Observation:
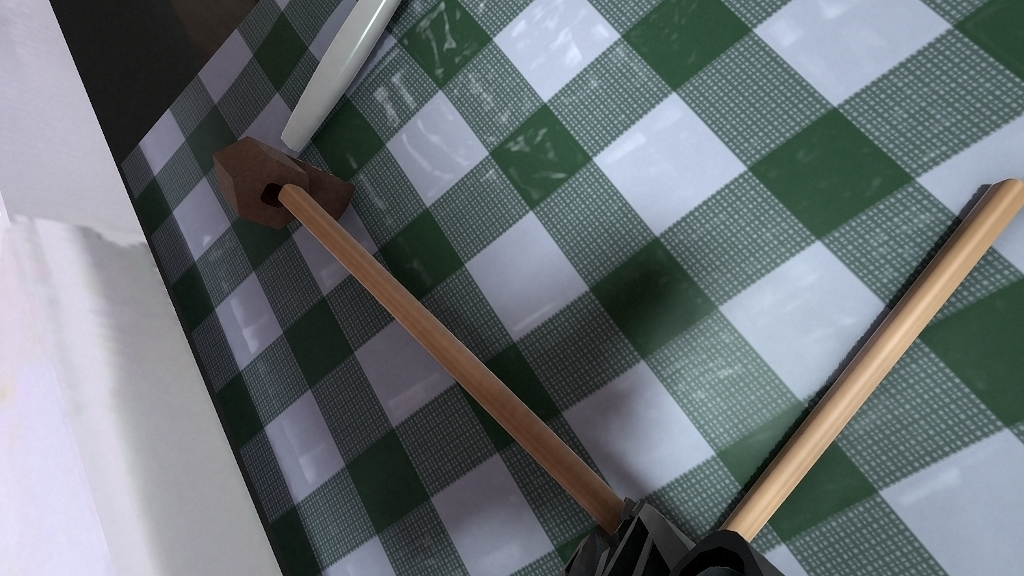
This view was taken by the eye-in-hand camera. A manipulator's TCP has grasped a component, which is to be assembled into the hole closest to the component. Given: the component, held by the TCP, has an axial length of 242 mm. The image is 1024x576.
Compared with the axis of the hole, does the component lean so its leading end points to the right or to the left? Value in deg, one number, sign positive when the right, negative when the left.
-6
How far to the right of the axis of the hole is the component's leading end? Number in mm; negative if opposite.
3.1
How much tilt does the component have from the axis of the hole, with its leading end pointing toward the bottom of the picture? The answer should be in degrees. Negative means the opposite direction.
-15
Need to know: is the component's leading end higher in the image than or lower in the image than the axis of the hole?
Higher
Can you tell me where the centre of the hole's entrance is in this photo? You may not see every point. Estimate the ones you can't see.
(275, 195)
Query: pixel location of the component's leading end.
(288, 192)
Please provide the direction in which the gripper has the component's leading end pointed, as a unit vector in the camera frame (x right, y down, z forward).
[-0.73, -0.63, 0.28]
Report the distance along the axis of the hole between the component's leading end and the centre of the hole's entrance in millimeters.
3.7 mm
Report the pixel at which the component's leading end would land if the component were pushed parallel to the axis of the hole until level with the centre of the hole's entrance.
(283, 187)
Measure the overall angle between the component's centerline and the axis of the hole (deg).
16°
